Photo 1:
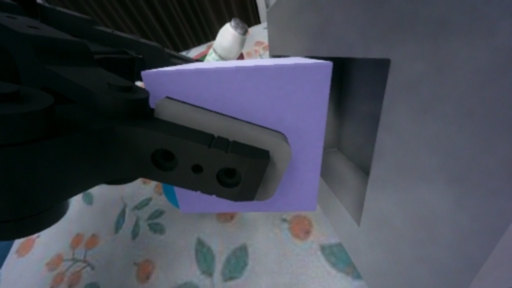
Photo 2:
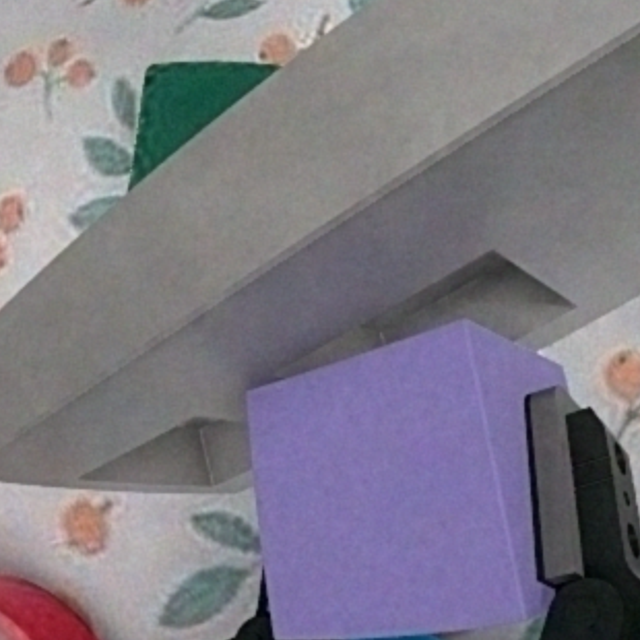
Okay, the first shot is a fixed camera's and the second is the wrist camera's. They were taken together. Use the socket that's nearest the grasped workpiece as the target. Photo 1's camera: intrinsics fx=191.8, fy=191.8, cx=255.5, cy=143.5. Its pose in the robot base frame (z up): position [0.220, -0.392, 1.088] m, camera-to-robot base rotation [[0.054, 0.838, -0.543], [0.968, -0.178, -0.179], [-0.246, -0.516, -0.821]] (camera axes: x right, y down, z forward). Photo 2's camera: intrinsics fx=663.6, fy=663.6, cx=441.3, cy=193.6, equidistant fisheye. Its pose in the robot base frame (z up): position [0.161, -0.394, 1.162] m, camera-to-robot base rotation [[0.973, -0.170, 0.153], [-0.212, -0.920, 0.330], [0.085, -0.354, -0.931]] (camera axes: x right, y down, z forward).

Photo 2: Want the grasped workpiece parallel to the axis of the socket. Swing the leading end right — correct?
No
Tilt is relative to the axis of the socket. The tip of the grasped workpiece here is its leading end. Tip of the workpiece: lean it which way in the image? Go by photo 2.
Left
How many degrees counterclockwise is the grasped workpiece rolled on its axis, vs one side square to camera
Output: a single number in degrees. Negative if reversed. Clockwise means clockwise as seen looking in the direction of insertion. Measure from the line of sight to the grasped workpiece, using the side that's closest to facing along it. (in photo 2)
29
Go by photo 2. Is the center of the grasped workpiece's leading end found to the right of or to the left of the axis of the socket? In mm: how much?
7.6 mm left
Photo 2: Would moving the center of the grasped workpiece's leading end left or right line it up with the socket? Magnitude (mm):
7.6 mm right
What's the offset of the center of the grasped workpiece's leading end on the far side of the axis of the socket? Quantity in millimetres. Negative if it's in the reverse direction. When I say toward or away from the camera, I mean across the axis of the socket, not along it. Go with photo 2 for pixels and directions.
3.3
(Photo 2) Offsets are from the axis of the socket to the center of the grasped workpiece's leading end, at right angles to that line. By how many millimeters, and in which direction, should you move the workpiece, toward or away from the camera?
3.3 mm toward the camera
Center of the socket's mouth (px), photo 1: [327, 128]
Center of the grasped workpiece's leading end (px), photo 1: [306, 123]
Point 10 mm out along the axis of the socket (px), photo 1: [302, 132]
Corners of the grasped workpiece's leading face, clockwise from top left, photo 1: [298, 56], [333, 61], [316, 212], [294, 148]
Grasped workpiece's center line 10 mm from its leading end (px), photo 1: [282, 124]
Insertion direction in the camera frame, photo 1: [0.99, -0.15, 0.07]
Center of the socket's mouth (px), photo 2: [437, 340]
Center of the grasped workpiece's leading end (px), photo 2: [414, 380]
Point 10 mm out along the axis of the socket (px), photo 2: [454, 383]
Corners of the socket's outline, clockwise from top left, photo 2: [269, 375], [492, 249], [578, 306], [402, 398]
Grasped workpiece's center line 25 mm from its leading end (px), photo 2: [434, 496]
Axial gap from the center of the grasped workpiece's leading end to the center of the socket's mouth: 5.5 mm
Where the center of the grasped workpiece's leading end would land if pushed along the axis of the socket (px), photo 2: [406, 357]
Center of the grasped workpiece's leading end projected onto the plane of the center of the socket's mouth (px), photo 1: [318, 121]
